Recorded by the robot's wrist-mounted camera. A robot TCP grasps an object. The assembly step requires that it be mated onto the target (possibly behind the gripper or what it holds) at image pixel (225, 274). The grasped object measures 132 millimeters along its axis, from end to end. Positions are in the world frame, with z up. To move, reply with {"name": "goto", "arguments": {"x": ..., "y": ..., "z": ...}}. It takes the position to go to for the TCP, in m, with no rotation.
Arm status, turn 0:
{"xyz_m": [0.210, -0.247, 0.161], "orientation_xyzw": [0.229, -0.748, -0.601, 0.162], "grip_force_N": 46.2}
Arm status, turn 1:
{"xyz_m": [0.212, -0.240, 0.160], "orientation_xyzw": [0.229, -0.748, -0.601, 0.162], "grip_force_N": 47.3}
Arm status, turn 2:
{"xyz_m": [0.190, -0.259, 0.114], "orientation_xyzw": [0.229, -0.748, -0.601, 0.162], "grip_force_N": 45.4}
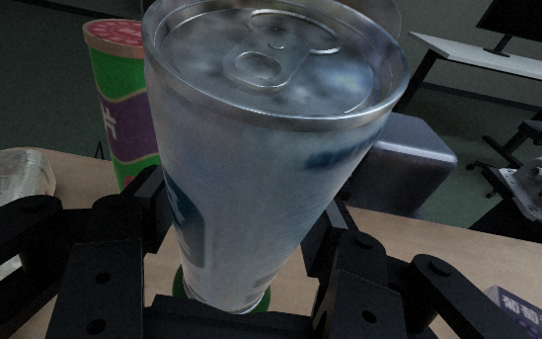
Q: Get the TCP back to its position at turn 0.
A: {"name": "goto", "arguments": {"x": 0.210, "y": -0.247, "z": 0.161}}
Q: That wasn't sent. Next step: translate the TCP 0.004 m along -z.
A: {"name": "goto", "arguments": {"x": 0.190, "y": -0.259, "z": 0.110}}
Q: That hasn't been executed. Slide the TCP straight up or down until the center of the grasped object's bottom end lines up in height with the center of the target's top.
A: {"name": "goto", "arguments": {"x": 0.190, "y": -0.259, "z": 0.106}}
